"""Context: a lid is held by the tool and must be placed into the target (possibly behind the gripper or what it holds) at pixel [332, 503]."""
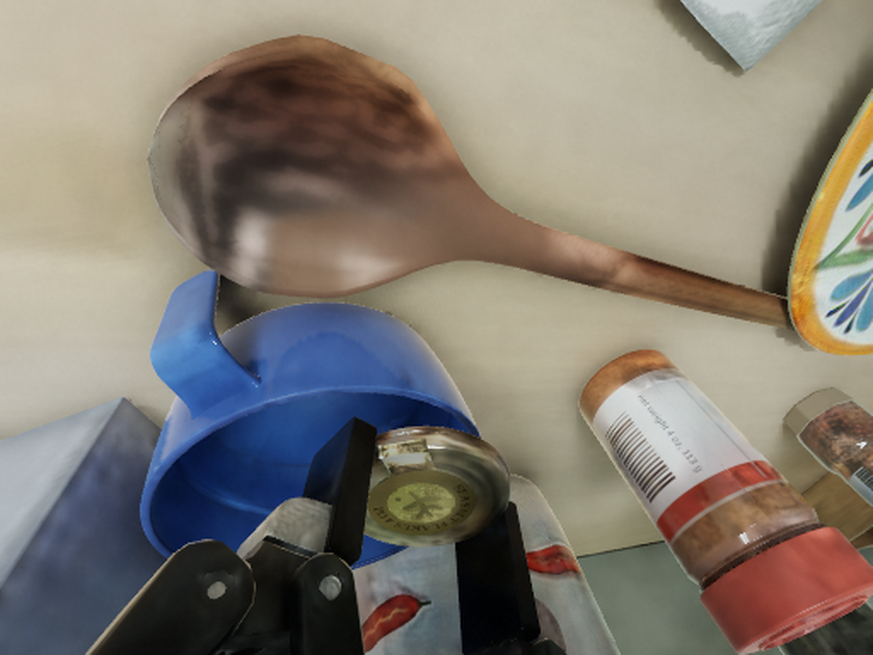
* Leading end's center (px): (423, 483)
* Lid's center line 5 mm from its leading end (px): (424, 499)
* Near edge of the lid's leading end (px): (421, 424)
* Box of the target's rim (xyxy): [150, 394, 478, 580]
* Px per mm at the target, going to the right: 3.2
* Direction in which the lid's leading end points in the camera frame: [-0.03, -0.58, 0.81]
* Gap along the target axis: 0.0144 m
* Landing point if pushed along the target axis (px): (412, 442)
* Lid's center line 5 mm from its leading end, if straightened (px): (428, 499)
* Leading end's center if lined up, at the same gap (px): (336, 546)
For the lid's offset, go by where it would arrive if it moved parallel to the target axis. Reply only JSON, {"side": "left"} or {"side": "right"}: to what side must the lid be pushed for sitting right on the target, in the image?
{"side": "left"}
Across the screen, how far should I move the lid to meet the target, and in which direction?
28.3 mm to the left
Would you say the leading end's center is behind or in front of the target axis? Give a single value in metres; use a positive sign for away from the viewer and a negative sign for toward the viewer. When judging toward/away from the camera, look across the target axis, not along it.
-0.0222
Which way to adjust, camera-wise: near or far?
Far.
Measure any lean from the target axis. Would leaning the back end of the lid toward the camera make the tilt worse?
Yes
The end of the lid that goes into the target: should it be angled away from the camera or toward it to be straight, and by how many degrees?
Toward the camera, 5°
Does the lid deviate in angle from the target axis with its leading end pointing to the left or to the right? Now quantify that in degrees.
Right, 14°
